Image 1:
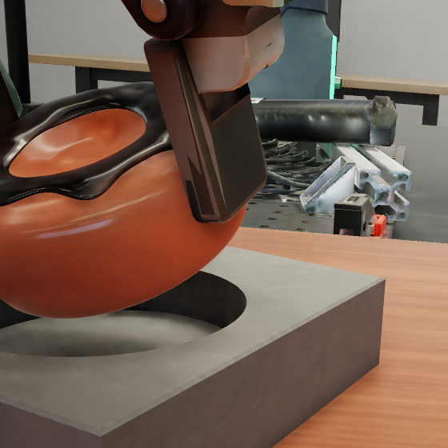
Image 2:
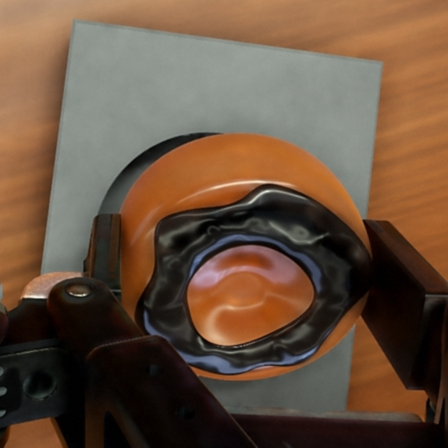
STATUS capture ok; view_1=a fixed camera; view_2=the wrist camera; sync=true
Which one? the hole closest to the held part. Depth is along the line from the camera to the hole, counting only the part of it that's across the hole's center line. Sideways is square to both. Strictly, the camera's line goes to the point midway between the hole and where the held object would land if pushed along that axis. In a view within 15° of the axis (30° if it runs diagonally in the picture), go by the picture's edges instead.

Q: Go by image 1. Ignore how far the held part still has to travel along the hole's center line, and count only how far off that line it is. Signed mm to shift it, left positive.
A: 5.3 mm
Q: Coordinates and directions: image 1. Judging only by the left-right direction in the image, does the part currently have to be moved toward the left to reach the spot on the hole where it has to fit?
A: Yes
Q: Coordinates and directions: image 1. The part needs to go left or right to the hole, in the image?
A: Left
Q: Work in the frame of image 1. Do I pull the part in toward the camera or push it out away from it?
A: Pull it in toward the camera, 3.2 mm.
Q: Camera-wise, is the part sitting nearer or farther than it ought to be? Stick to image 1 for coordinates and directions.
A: farther
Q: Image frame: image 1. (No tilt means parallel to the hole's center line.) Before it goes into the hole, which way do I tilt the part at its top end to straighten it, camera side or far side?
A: Far side
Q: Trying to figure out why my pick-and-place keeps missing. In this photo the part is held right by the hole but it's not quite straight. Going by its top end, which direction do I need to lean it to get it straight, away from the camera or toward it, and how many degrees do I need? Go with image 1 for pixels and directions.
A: Away from the camera, 19.8°
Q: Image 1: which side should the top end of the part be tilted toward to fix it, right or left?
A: right
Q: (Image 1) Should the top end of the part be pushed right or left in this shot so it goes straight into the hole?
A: Right.
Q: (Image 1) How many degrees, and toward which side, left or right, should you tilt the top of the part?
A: 21.6 degrees, right
